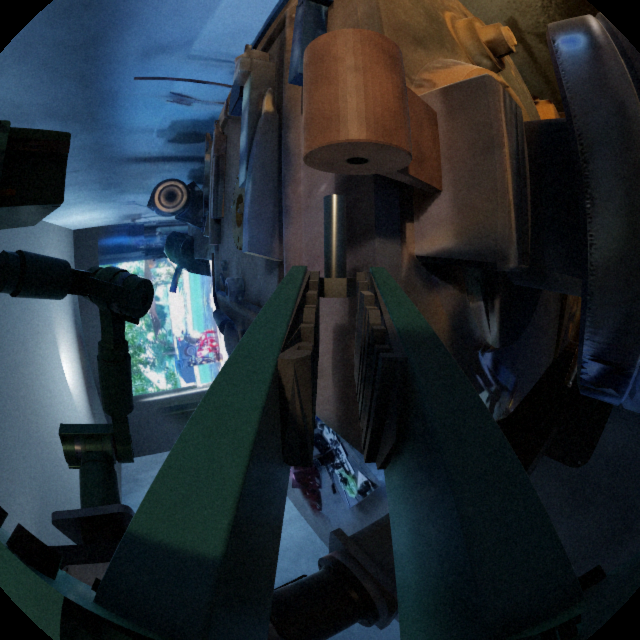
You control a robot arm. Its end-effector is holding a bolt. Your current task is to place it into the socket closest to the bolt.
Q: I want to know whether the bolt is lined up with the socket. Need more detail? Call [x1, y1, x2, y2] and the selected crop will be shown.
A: [210, 100, 440, 330]
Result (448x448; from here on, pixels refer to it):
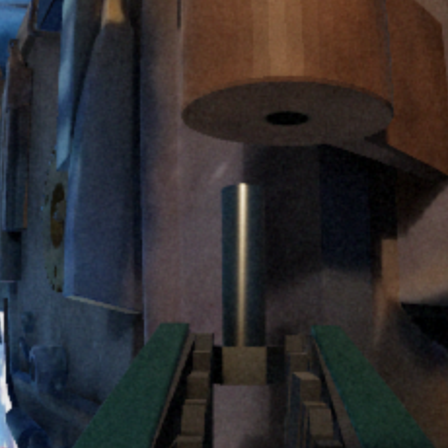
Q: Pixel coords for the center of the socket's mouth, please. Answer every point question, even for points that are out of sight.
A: [287, 118]
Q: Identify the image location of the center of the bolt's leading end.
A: [242, 189]
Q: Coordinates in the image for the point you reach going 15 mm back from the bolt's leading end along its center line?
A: [244, 294]
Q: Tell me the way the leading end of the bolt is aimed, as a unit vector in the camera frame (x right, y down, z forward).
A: [-0.01, -0.98, -0.19]
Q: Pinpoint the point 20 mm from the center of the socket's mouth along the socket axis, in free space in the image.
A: [288, 247]
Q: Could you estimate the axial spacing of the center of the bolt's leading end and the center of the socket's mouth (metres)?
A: 0.012 m
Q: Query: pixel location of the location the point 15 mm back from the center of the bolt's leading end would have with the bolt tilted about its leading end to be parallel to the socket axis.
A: [243, 295]
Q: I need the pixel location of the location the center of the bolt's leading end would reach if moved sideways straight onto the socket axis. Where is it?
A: [288, 195]
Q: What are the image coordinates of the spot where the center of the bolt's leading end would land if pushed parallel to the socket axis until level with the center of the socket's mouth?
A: [241, 107]
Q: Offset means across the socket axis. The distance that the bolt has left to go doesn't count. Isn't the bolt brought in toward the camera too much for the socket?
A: Yes
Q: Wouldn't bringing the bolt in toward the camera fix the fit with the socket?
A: No
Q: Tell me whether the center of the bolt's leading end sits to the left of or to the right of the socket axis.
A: left
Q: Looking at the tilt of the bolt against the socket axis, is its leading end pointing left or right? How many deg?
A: left, 0.5 deg
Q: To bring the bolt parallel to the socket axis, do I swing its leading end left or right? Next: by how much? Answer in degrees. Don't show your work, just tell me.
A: right, 0.5 deg
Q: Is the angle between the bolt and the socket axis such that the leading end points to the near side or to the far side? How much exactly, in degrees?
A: far side, 2.5 deg
